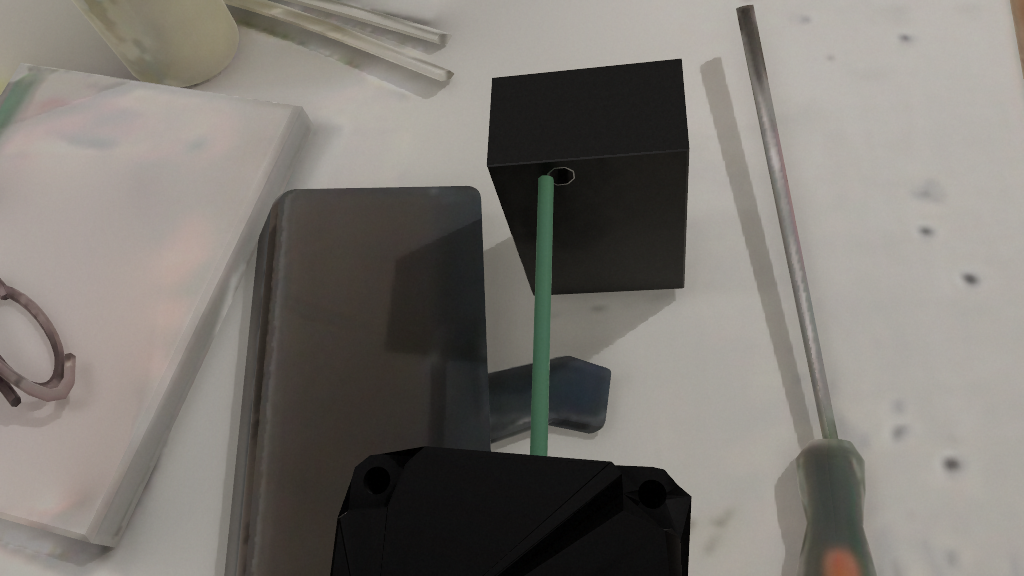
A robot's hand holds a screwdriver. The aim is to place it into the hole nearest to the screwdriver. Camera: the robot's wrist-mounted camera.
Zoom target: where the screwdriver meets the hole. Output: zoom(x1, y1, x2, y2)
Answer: zoom(480, 150, 590, 260)
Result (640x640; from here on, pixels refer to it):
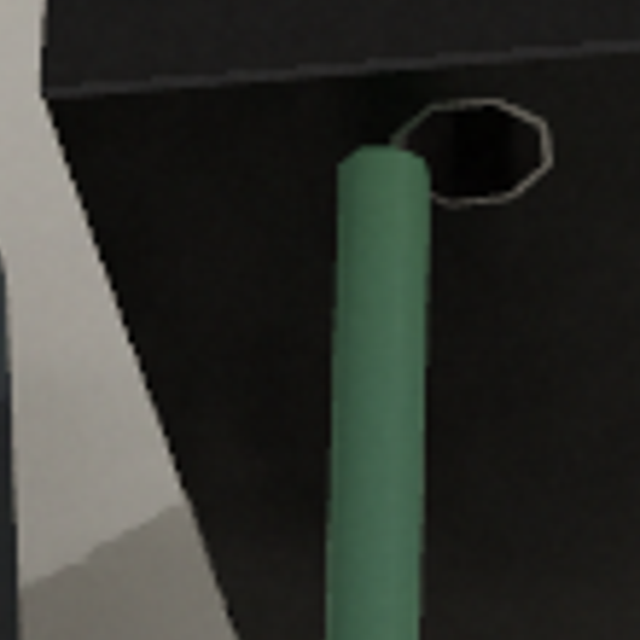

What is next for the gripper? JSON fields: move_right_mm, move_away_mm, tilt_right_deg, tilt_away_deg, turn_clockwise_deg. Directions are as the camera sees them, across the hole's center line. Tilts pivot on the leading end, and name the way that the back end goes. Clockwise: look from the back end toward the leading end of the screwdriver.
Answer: {"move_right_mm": 4.4, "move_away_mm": 1.9, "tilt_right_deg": 1, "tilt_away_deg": -5, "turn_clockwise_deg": 0}
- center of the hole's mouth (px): (473, 153)
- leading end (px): (385, 170)
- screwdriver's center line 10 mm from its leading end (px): (380, 347)
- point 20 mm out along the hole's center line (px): (470, 488)
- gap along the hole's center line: 2.4 mm
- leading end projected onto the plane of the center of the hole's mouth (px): (386, 131)
